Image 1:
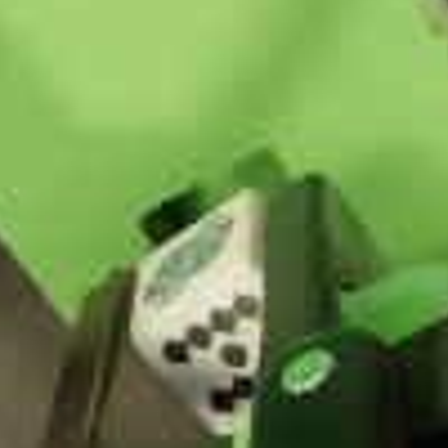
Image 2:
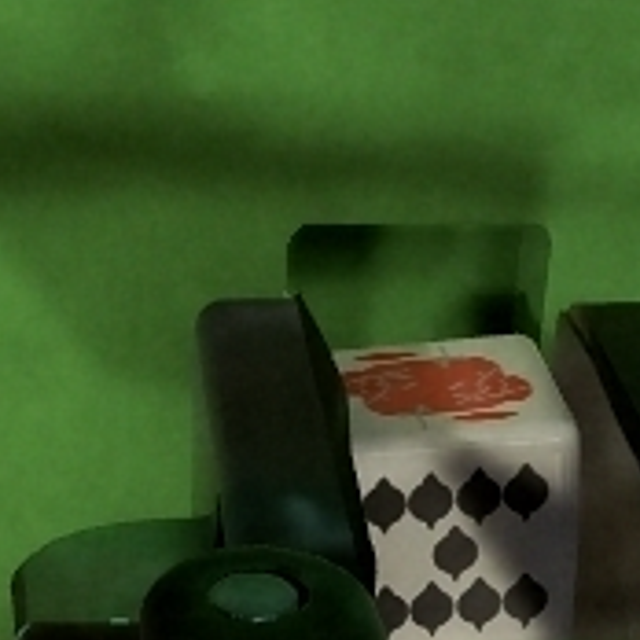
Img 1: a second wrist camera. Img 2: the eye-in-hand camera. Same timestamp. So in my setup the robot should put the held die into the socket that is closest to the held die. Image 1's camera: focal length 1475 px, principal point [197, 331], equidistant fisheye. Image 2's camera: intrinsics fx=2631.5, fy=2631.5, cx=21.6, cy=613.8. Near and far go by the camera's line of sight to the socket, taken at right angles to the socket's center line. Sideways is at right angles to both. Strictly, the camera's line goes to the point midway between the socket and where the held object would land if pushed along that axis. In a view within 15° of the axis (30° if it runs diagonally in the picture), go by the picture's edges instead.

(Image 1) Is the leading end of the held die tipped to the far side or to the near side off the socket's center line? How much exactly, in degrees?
1° to the near side
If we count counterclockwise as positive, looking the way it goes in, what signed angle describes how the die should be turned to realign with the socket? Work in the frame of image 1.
-5°
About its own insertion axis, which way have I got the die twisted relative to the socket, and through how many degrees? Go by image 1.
Counterclockwise, through 5 degrees.
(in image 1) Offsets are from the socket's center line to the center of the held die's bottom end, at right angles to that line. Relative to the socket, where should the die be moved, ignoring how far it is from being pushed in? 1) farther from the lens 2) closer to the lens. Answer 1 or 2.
1
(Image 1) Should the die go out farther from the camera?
Yes
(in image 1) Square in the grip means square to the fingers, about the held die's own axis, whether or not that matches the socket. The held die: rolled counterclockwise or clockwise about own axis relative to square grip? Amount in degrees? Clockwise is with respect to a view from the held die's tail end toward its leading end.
6° counterclockwise
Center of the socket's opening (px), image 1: [243, 242]
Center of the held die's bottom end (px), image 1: [238, 272]
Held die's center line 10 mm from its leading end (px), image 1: [236, 321]
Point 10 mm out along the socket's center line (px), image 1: [241, 286]
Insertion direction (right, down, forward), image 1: [0.05, -0.53, 0.84]
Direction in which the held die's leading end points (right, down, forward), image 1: [0.05, -0.54, 0.84]
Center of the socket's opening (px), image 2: [410, 346]
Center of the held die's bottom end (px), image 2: [414, 446]
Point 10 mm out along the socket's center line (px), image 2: [432, 404]
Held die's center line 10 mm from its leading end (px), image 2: [437, 511]
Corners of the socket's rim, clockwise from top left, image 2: [286, 224], [553, 223], [528, 462], [274, 463]
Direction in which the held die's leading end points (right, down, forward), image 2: [-0.02, -0.48, 0.88]
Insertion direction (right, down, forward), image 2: [-0.02, -0.49, 0.87]
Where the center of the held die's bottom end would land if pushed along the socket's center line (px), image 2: [390, 376]
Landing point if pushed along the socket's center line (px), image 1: [241, 222]
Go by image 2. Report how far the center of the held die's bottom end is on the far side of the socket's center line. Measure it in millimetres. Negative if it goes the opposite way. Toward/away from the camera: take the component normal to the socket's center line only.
1.7
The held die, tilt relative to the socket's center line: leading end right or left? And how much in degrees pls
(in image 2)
0°
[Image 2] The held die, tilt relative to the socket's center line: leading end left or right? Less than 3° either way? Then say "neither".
neither
